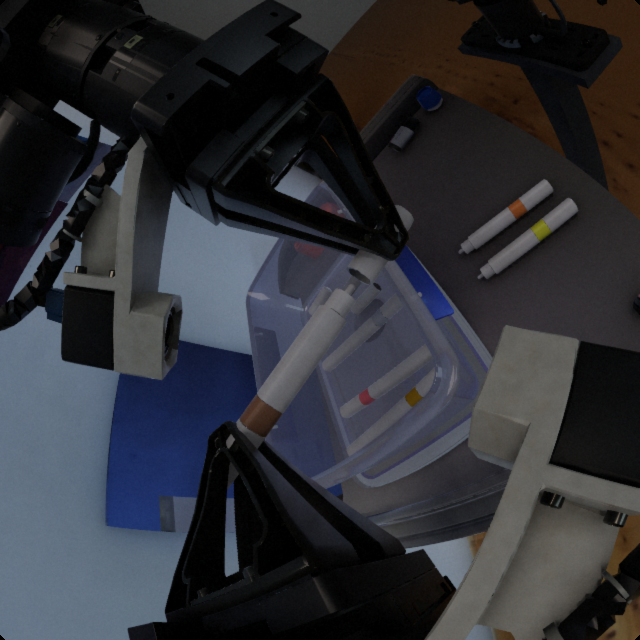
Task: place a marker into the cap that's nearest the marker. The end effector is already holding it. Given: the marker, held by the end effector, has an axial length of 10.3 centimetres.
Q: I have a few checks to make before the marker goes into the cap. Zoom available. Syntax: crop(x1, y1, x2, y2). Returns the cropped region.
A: crop(270, 240, 400, 370)
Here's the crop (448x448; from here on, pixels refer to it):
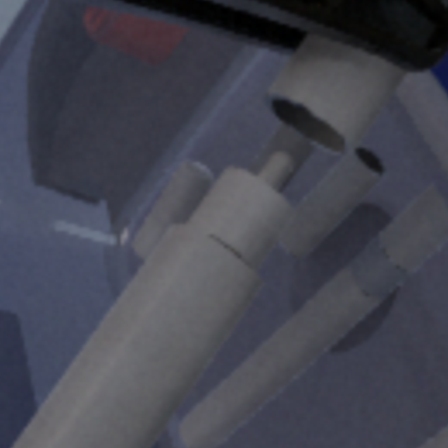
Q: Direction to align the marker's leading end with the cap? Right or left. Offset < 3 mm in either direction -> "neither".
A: neither
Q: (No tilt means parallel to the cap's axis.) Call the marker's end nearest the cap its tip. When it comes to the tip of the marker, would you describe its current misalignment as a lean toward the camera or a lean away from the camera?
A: Away
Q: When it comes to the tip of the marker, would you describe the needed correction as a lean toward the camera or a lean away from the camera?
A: Toward
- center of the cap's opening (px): (308, 125)
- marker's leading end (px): (287, 154)
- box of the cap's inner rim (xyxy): [271, 98, 345, 151]
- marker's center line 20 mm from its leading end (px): (196, 284)
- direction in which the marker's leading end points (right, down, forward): [0.57, -0.80, 0.18]
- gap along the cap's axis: 4.5 mm
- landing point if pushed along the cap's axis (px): (307, 125)
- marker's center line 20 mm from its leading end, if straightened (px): (196, 287)
